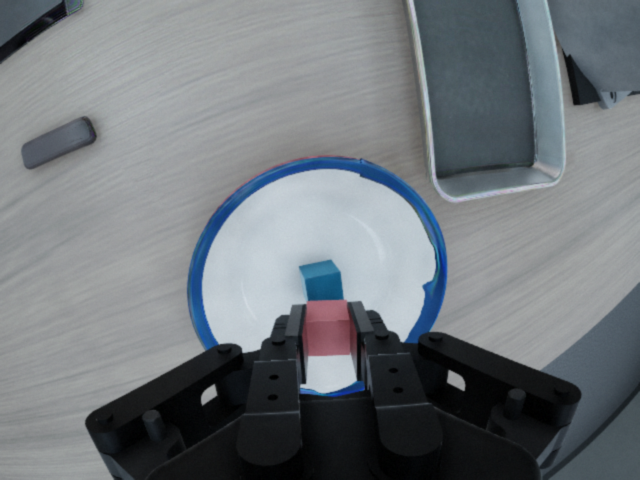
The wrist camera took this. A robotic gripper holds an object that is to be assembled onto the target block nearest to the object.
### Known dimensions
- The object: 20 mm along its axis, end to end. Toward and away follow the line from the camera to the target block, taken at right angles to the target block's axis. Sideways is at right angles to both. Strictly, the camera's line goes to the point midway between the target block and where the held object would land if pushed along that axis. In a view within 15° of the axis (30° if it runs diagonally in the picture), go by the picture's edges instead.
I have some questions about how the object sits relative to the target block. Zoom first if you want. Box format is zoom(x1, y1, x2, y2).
zoom(270, 240, 370, 340)
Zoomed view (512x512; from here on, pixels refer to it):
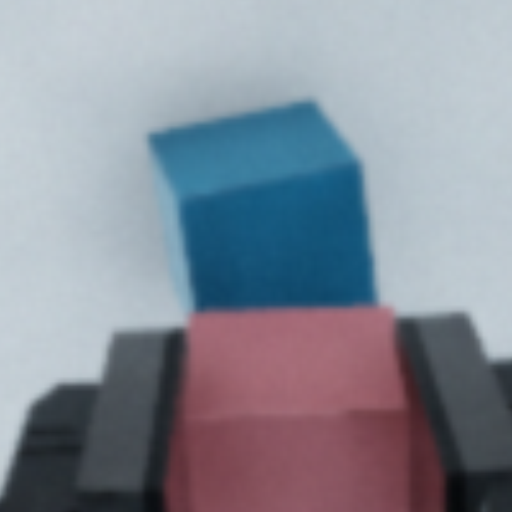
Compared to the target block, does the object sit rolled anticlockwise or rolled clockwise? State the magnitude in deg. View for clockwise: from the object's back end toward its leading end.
6 degrees clockwise
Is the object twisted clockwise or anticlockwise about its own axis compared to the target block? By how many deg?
6 degrees clockwise
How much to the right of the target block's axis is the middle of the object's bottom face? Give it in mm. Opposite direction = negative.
-5.2
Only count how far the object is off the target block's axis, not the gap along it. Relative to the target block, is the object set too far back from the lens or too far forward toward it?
Too far back from the lens, 5.5 mm.
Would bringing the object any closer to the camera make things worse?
No
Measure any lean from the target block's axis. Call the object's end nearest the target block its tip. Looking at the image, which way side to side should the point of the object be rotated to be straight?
Left
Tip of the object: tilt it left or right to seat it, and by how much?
Left by 11°
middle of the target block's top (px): (282, 265)
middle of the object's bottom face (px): (293, 394)
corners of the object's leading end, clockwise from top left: (187, 310), (394, 302), (394, 472), (197, 479)
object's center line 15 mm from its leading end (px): (297, 475)
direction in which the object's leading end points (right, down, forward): [-0.01, -0.29, 0.96]
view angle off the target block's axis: 29 degrees
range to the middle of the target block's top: 17.9 cm
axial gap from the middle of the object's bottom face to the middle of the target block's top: 15.2 mm
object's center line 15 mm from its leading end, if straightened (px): (332, 472)
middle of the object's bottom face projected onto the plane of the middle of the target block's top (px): (260, 326)
